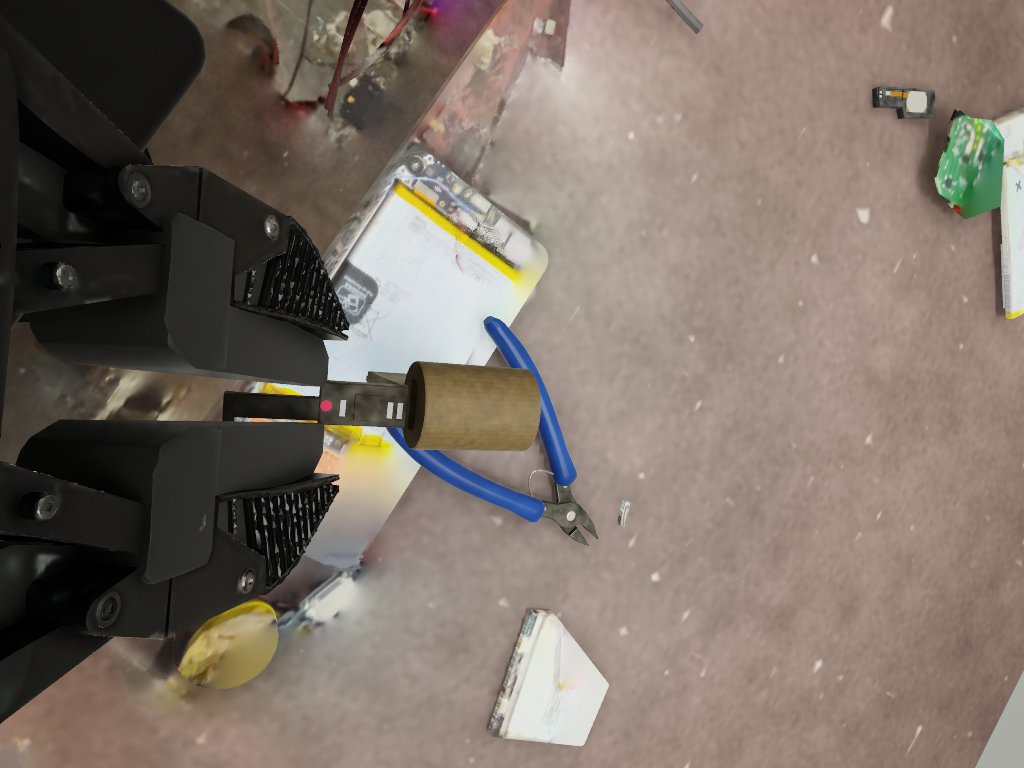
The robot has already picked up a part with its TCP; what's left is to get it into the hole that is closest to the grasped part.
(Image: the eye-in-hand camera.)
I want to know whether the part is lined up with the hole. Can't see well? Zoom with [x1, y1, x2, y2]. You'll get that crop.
[230, 280, 440, 490]
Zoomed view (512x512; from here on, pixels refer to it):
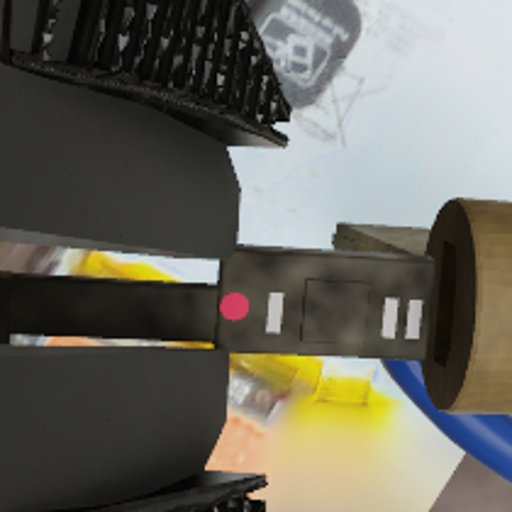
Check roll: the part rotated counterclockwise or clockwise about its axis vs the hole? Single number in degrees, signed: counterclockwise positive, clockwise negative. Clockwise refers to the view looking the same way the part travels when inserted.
-6
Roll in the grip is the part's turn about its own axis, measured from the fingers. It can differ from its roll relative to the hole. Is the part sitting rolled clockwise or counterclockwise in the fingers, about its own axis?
clockwise
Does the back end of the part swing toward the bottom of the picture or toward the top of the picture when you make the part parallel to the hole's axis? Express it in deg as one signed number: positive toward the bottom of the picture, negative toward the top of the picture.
0
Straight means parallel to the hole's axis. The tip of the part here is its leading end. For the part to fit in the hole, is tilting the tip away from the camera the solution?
Yes
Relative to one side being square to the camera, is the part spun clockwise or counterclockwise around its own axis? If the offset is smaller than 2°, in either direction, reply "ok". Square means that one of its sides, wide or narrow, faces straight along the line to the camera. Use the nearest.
clockwise
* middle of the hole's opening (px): (445, 304)
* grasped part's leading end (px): (429, 308)
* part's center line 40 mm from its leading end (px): (94, 291)
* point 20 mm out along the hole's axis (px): (286, 297)
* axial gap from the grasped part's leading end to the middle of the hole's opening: 0.2 cm
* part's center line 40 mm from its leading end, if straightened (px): (95, 293)
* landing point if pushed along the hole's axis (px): (445, 309)
